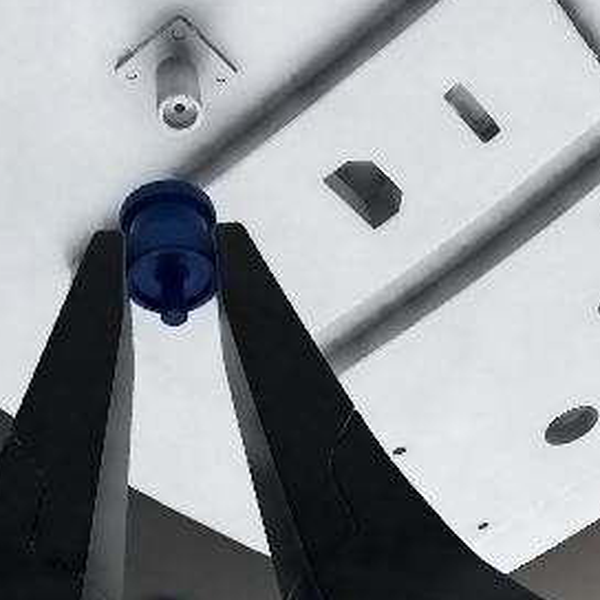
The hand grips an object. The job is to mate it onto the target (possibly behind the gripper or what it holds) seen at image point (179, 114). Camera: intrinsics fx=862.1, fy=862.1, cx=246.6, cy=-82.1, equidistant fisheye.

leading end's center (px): (167, 216)
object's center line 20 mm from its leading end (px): (173, 307)
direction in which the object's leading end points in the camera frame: [-0.12, -0.32, 0.94]
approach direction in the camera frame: [-0.11, -0.29, 0.95]
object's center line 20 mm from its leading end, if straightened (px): (173, 305)
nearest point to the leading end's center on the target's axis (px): (188, 205)
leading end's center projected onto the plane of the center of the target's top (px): (162, 124)
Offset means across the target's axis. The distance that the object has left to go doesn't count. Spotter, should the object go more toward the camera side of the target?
Yes
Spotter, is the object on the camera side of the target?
No
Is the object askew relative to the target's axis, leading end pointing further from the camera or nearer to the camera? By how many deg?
nearer, 1°
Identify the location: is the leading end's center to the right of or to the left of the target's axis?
left
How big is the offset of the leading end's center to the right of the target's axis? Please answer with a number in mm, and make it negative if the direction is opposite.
-3.2
